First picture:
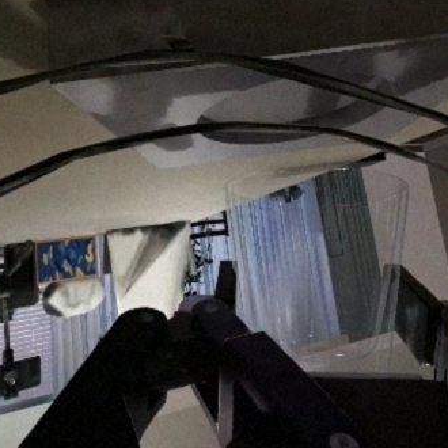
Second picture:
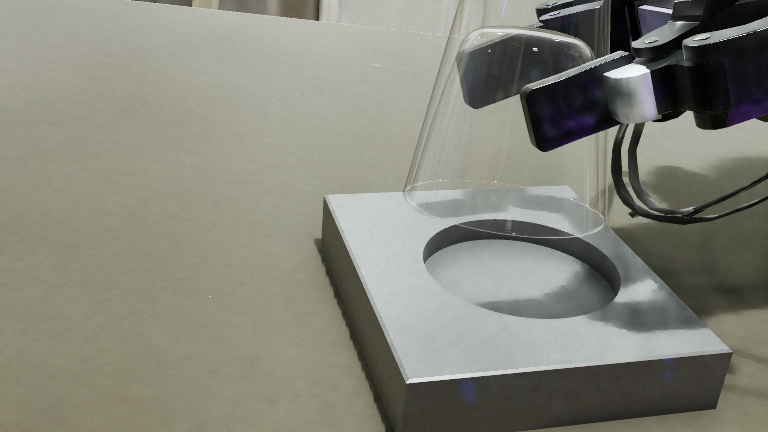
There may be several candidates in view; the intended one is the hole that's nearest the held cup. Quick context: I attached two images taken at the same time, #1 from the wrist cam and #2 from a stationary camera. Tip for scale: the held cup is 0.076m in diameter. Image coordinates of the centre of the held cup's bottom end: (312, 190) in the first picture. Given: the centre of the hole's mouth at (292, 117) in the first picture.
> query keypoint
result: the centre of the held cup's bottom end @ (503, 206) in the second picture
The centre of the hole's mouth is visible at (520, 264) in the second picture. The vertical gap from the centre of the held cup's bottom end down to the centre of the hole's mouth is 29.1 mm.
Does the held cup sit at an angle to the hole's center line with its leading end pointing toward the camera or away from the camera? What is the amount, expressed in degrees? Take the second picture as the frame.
toward, 10.7 deg
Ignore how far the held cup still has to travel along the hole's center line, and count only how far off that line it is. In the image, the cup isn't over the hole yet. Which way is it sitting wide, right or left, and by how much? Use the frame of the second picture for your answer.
Left, 10 mm
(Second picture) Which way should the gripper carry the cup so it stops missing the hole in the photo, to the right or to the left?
It should carry it to the right.
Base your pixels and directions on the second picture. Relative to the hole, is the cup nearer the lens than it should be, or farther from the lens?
Nearer
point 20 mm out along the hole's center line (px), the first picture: (300, 165)
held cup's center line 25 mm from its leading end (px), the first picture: (312, 249)
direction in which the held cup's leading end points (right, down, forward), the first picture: [0.04, -0.97, 0.24]
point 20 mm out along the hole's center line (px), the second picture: (528, 219)
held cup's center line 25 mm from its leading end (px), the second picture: (513, 140)
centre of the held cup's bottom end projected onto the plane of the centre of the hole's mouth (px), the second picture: (493, 273)
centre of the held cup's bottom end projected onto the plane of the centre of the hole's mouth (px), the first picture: (301, 125)
